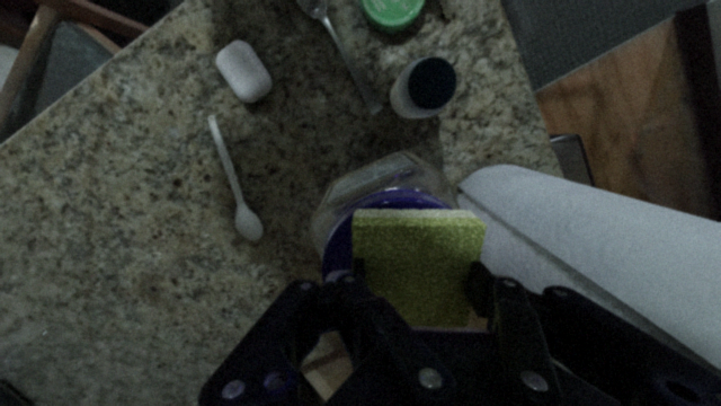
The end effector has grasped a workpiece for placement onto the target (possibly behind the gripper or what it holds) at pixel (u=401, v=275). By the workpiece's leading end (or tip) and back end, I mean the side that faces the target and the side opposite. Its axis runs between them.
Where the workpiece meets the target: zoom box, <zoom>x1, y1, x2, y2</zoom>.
<zoom>280, 140, 540, 400</zoom>
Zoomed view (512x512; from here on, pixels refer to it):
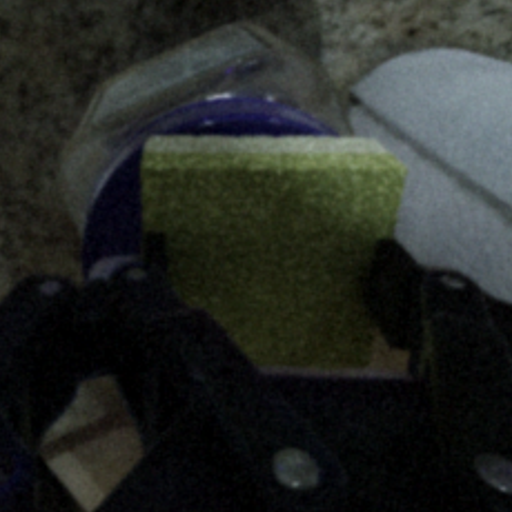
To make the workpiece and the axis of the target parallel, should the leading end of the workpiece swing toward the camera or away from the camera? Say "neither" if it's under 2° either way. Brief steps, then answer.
If it were straight, the workpiece would be seen about 35° from end-on
It's seen about 41° from end-on
Its back end leans 41 - 35 = 6° away from the camera, so its leading end points toward the camera
Final answer: Away
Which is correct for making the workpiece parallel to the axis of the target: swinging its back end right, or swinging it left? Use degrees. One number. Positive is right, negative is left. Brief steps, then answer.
Leading end at (247, 289)
20 mm back along its center line: (256, 333)
If it were straight, that would be at (257, 328)
The difference has a component of 2.1 px left
At about 3.33 px/mm, that's 2.1 / 3.33 = 0.6 mm
Its back end leans asin(0.6 / 20) = 2° that way, so its leading end points right
Final answer: 2
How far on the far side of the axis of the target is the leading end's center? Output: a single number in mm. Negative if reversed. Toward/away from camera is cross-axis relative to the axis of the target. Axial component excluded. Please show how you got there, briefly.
Leading end at (247, 289), target at (238, 266)
Gap along the axis ≈ 12.8 mm
Pushed straight on, it lands at (241, 268)
Its miss has a component of 2.1 px away from the camera
Scale that way ≈ 2.41 px/mm
Offset = 2.1 / 2.41 = 0.9 mm
Final answer: 0.9
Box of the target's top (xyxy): [83, 117, 395, 392]
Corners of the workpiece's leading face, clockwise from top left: (143, 134), (378, 136), (329, 410), (146, 407)
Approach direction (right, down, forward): [0.01, -0.29, 0.96]
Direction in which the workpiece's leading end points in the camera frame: [0.02, -0.39, 0.92]
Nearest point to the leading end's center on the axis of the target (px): (243, 287)
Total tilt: 6°
